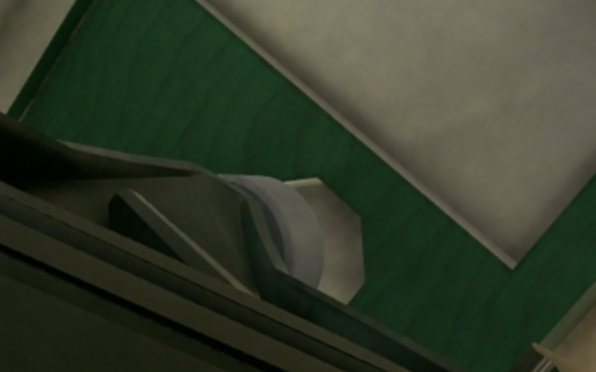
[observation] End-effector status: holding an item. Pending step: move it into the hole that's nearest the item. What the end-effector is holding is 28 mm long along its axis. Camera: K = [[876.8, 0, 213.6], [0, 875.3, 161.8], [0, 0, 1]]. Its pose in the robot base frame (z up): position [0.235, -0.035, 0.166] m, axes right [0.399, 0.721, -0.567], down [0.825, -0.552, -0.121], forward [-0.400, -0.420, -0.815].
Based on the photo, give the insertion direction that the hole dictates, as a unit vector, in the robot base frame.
[0.00, 0.00, -1.00]

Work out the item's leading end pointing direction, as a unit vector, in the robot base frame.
[-0.08, 0.03, -1.00]

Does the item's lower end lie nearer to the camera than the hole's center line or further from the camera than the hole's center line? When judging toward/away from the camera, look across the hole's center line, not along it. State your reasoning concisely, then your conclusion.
Leading end at [259, 250], hole at [291, 255]
Gap along the axis ≈ 18.5 mm
Pushed straight in, it lands at [310, 254]
Its miss has a component of 18.8 px nearer to the camera
Scale that way ≈ 4.59 px/mm
Offset = 18.8 / 4.59 = 4.1 mm
Answer: nearer

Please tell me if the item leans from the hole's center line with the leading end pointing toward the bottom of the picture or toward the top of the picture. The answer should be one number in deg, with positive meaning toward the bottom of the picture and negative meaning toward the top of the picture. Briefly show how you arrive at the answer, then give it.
Leading end at [259, 250]
10 mm back along its center line: [228, 253]
If it were straight, that would be at [227, 248]
The difference has a component of 5.2 px toward the bottom of the picture
At about 6.13 px/mm, that's 5.2 / 6.13 = 0.8 mm
Its tail end leans asin(0.8 / 10) = 5° that way, so its leading end points toward the top of the picture
Answer: -5

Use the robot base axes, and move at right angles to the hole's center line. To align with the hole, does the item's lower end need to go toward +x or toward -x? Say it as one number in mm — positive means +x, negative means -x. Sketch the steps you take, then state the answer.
Move toward the bottom of the picture ≈ 0.3 mm, along [0.83, -0.56, 0.00]
Move further from the camera ≈ 4.1 mm, along [-0.56, -0.83, 0.00]
x: 0.3 × 0.83 + 4.1 × -0.56 = -2.0 mm
Answer: -2.0

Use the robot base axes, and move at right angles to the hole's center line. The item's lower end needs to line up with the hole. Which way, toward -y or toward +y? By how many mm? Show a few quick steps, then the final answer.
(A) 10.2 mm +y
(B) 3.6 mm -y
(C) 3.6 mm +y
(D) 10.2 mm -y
Move toward the bottom of the picture ≈ 0.3 mm, along [0.83, -0.56, 0.00]
Move further from the camera ≈ 4.1 mm, along [-0.56, -0.83, 0.00]
y: 0.3 × -0.56 + 4.1 × -0.83 = -3.6 mm
Answer: B
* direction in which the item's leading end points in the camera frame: [0.55, 0.04, 0.83]
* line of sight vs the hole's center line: 30°
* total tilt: 5°
